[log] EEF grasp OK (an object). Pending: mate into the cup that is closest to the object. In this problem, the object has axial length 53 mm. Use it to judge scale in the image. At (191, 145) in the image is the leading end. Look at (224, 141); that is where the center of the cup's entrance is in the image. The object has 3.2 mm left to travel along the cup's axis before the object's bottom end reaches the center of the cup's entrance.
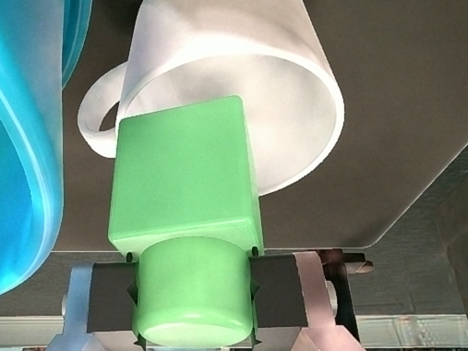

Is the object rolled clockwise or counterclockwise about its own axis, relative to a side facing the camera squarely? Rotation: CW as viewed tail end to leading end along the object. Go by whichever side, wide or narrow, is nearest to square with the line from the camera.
Counterclockwise
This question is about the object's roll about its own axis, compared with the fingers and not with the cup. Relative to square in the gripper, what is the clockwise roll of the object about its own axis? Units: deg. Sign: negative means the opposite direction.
-10
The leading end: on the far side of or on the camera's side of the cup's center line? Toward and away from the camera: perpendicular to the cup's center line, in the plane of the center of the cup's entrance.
Camera's side
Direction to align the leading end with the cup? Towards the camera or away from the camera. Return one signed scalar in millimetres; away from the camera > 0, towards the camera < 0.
3.2
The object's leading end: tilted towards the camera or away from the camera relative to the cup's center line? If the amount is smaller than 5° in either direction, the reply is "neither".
neither
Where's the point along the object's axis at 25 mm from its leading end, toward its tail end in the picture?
(192, 224)
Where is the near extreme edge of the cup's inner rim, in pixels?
(224, 53)
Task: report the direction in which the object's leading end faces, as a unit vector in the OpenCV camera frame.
[0.03, -0.87, 0.49]
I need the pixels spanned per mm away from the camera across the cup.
2.3
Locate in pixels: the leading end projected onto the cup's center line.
(225, 149)
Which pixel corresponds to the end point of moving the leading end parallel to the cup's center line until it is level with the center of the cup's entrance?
(191, 136)
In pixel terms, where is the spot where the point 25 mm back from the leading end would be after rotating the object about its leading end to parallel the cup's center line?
(193, 224)
